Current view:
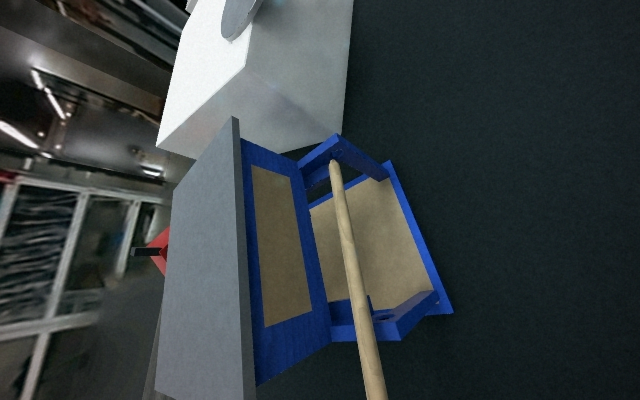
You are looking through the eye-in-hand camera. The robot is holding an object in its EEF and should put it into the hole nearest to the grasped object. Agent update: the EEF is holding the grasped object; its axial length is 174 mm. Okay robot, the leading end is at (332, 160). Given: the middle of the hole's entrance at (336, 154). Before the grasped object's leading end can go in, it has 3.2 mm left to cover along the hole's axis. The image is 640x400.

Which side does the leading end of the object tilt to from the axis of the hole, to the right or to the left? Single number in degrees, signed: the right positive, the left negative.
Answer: +4
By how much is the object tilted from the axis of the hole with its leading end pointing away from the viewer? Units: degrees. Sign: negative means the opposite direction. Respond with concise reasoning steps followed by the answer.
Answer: If it were straight, the object would be seen about 58° from end-on
It's seen about 46° from end-on
Its rear end leans 58 - 46 = 12° toward the viewer, so its leading end points away from the viewer
So: +12
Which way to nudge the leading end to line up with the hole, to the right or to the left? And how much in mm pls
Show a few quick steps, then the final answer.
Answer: Leading end at (332, 160), hole at (336, 154)
Gap along the axis ≈ 3.2 mm
Pushed straight in, it lands at (331, 157)
Its miss has a component of 5.2 px to the left
Scale that way ≈ 1.28 px/mm
Offset = 5.2 / 1.28 = 4.1 mm
So: right, 4.1 mm
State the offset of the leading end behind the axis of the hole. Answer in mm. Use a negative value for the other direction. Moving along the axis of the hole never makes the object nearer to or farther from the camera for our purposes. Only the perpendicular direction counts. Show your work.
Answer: Leading end at (332, 160), hole at (336, 154)
Gap along the axis ≈ 3.2 mm
Pushed straight in, it lands at (331, 157)
Its miss has a component of 1.8 px away from the viewer
Scale that way ≈ 0.71 px/mm
Offset = 1.8 / 0.71 = 2.5 mm
So: +2.5
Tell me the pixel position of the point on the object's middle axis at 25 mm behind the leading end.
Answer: (337, 185)
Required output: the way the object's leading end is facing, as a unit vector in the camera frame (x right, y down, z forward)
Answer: [-0.10, -0.83, 0.55]
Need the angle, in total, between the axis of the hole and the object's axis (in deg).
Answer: 13°
